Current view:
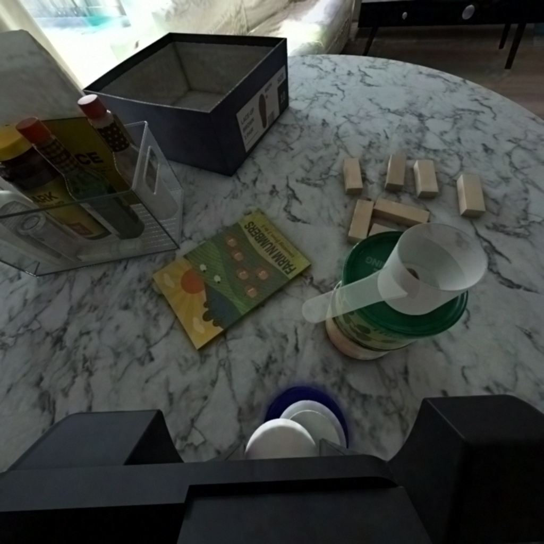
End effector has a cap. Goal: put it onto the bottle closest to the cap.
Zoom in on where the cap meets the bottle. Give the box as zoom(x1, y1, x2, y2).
zoom(180, 314, 410, 544)
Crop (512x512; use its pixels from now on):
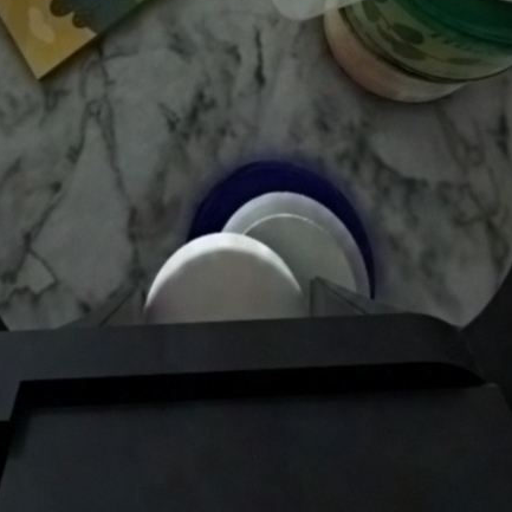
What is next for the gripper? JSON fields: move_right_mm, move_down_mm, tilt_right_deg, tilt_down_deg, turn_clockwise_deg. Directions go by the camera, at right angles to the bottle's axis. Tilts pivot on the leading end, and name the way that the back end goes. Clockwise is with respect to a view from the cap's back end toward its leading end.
{"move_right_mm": 18.5, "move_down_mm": -6.3, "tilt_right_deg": -7, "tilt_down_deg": -9, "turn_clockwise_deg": 0}
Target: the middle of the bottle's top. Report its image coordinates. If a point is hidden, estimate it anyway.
(290, 293)
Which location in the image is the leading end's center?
(226, 330)
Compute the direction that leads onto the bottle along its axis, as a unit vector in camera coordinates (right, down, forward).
[0.11, 0.47, 0.87]
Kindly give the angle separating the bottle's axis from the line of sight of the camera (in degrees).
8°
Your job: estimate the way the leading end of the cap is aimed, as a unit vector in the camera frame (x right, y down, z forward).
[-0.02, 0.33, 0.94]
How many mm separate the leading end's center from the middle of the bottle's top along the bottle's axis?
Hard to tell from nearly end-on: probably 4 to 24 mm. A look from the side would settle it.
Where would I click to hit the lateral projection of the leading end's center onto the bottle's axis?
(292, 302)
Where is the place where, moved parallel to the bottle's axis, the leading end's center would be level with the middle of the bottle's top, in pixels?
(229, 318)
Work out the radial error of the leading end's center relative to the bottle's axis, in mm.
19.5 mm
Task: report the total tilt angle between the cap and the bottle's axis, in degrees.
12°
